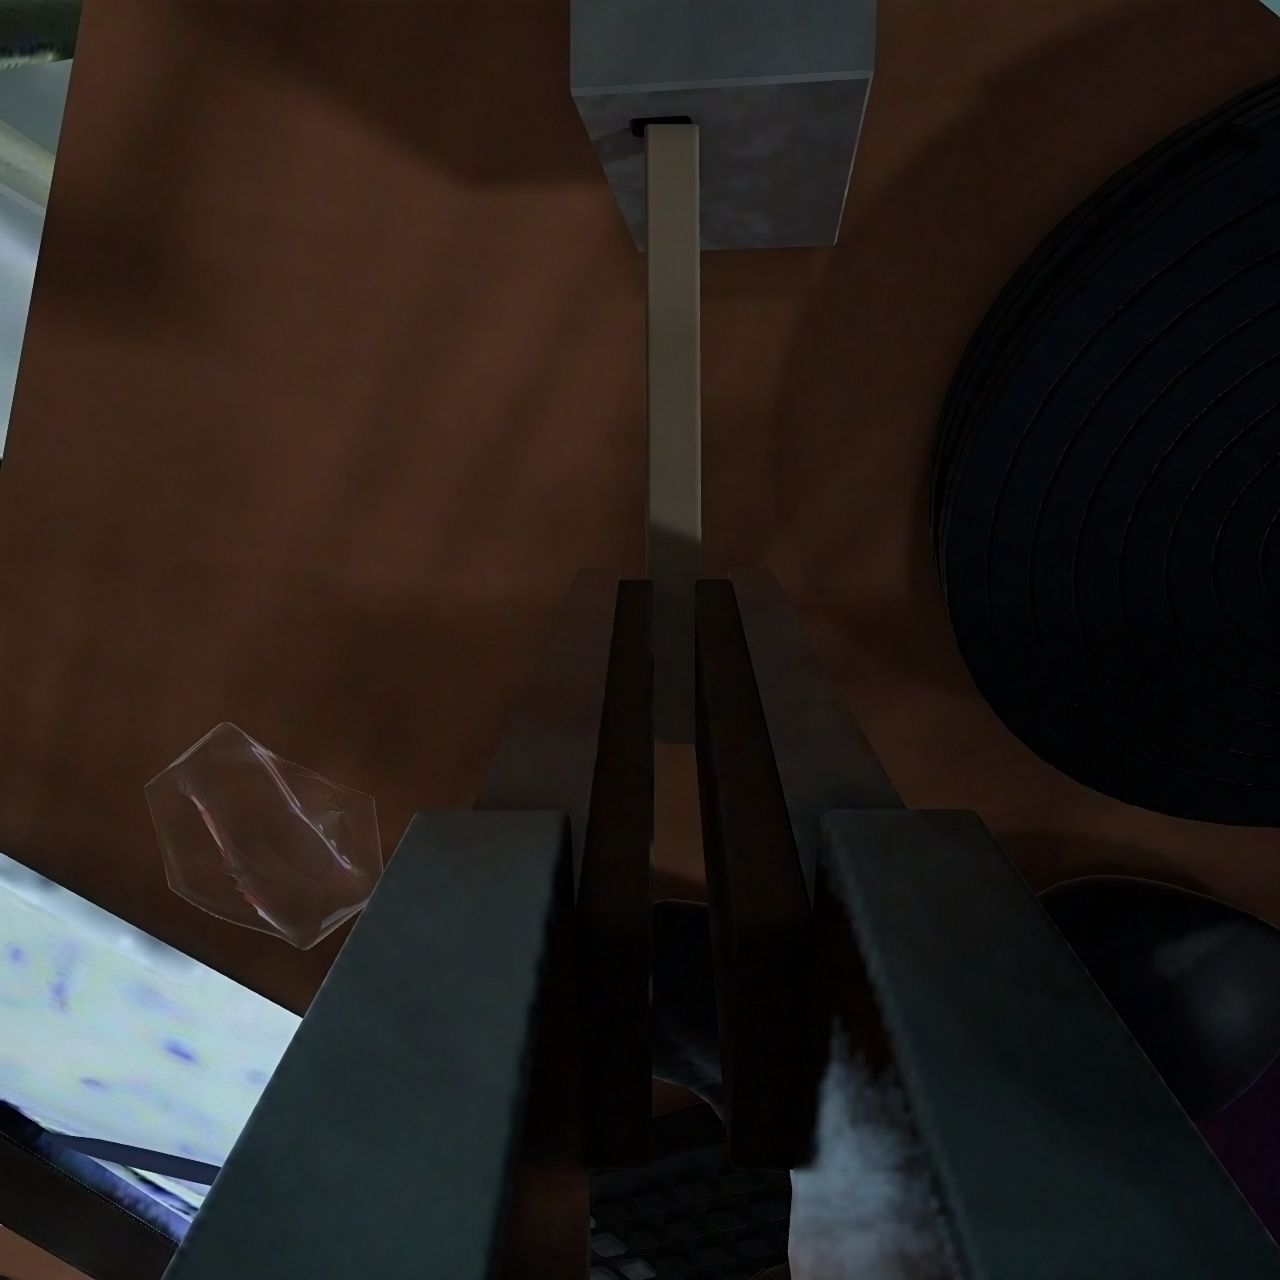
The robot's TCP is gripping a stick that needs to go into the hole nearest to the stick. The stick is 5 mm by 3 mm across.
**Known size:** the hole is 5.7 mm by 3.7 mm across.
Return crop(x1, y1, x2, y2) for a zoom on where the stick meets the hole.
crop(390, 50, 880, 540)
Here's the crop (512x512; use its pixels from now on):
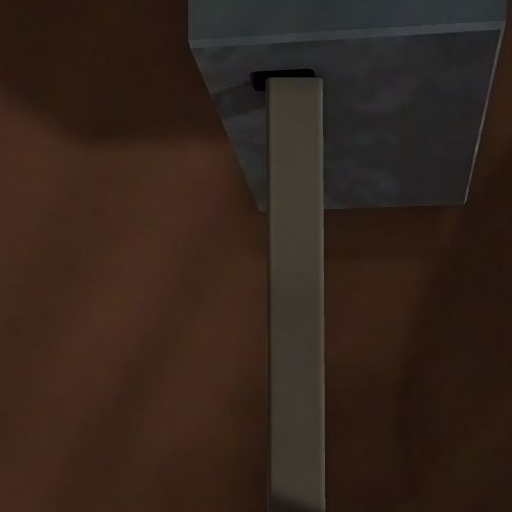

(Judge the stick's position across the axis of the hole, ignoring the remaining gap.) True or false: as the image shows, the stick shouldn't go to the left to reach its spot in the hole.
False

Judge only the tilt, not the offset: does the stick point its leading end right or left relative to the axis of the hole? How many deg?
Left, 1.0 degrees

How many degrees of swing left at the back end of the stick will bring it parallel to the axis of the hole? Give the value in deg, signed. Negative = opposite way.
1.0

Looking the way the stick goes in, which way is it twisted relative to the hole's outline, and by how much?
Clockwise, 8.1°

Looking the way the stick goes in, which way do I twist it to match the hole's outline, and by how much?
Counterclockwise, 8.1°

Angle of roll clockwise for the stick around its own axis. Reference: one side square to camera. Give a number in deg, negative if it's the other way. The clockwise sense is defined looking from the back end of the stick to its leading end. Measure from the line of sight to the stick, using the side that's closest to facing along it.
2.2

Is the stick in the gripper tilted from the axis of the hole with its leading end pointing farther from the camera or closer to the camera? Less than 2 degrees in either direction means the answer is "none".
Farther

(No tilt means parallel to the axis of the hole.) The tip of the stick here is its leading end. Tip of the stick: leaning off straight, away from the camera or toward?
Away
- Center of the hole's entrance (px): [283, 80]
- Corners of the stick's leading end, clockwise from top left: [265, 77], [323, 77], [320, 97], [265, 97]
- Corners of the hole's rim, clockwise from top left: [248, 71], [313, 68], [317, 88], [254, 91]
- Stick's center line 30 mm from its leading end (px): [295, 422]

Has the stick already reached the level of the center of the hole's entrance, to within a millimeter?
Yes
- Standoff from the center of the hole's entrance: 0.5 mm
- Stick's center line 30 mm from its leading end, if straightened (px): [289, 429]
